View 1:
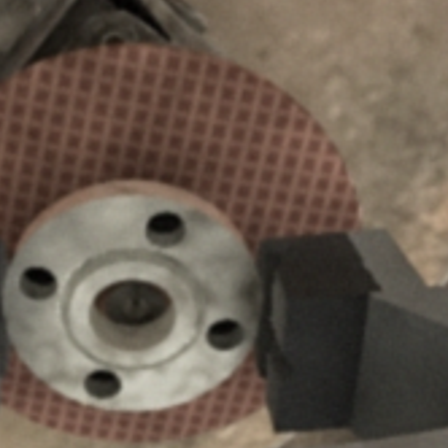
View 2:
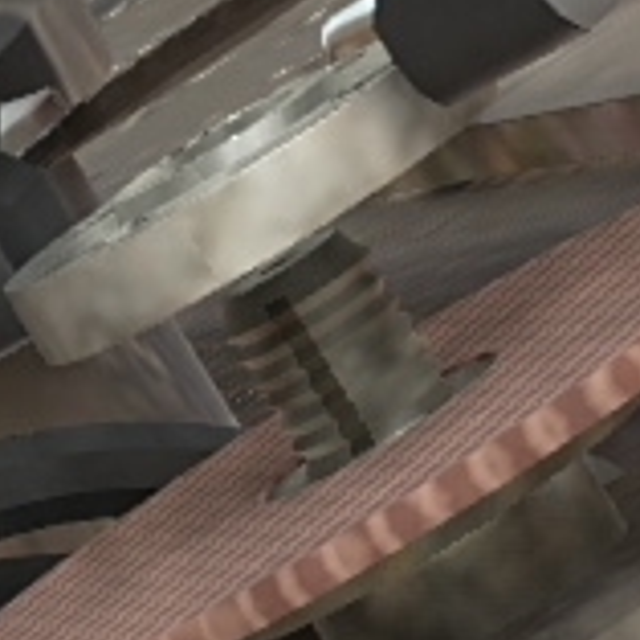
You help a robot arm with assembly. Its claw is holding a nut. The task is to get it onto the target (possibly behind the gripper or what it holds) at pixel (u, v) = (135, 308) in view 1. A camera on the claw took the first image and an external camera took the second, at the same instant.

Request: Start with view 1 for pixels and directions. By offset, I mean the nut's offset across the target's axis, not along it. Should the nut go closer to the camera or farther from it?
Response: Farther
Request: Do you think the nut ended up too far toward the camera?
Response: Yes
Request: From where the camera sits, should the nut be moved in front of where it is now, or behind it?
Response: behind
